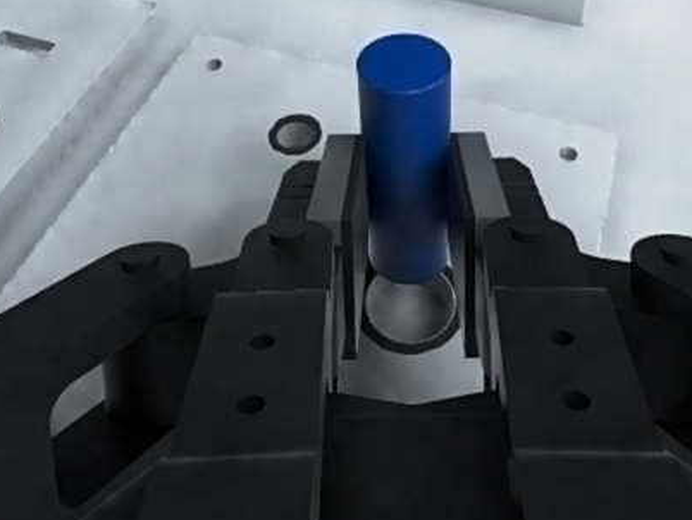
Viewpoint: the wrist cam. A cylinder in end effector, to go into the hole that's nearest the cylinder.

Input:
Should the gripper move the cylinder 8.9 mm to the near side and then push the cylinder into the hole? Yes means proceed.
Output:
No. Tilt the cylinder's tail end 6° to the near side, pivoting on its lower end. Then make that move, and push it straight in.
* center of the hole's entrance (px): [409, 300]
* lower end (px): [409, 252]
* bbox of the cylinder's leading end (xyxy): [369, 221, 448, 286]
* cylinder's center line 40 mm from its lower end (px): [404, 101]
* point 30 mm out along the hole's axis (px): [410, 206]
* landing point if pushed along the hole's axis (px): [409, 259]
